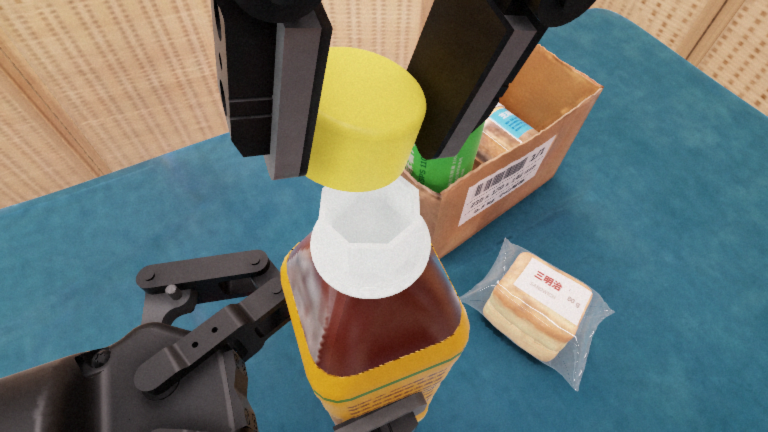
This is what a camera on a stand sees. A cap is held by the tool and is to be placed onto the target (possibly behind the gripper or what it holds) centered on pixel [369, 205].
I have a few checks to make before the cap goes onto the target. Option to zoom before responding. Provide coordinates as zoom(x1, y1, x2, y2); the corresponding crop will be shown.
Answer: zoom(210, 50, 460, 300)
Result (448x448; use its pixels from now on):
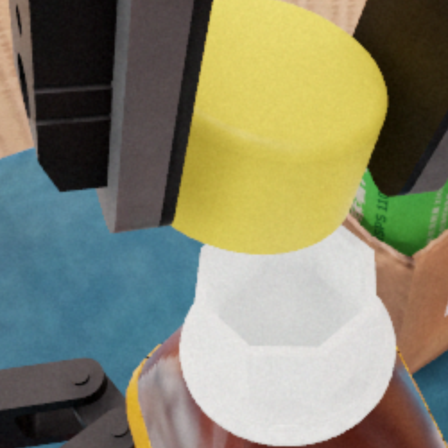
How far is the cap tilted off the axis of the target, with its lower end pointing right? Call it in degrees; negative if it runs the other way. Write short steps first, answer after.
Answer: Lower end at (244, 168)
10 mm back along its center line: (258, 111)
If it were straight, that would be at (239, 113)
The difference has a component of 19.1 px right
At about 7.92 px/mm, that's 19.1 / 7.92 = 2.4 mm
Its tail end leans asin(2.4 / 10) = 14° that way, so its lower end points left
Answer: -14
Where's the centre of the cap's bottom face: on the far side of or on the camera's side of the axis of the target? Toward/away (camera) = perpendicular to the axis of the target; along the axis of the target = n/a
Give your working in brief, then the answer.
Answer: Lower end at (244, 168), target at (286, 277)
Gap along the axis ≈ 6.4 mm
Pushed straight on, it lands at (247, 199)
Its miss has a component of 80.0 px away from the camera
Scale that way ≈ 5.66 px/mm
Offset = 80.0 / 5.66 = 14.1 mm
Answer: Far side
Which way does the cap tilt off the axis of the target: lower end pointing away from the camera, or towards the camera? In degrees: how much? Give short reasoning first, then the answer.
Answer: If it were straight, the cap would be seen about 44° from end-on
It's seen about 48° from end-on
Its tail end leans 48 - 44 = 4° away from the camera, so its lower end points towards the camera
Answer: Towards, 4 degrees
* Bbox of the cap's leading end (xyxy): [128, 95, 352, 255]
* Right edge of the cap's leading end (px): (352, 182)
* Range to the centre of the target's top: 10.3 cm
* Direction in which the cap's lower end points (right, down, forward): [-0.25, 0.60, 0.76]
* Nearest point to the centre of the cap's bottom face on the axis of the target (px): (285, 248)
